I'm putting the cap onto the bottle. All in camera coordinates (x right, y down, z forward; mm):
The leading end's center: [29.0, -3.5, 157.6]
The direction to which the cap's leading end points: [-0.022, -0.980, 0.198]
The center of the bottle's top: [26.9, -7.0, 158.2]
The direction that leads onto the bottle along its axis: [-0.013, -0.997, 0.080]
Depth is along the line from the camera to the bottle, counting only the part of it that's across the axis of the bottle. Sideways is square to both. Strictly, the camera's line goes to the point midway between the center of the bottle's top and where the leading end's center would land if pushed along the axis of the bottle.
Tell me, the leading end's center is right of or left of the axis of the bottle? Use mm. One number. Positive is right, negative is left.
2.0
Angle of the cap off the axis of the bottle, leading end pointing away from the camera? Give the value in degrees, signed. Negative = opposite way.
7
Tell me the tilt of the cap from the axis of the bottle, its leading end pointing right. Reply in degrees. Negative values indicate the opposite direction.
-2
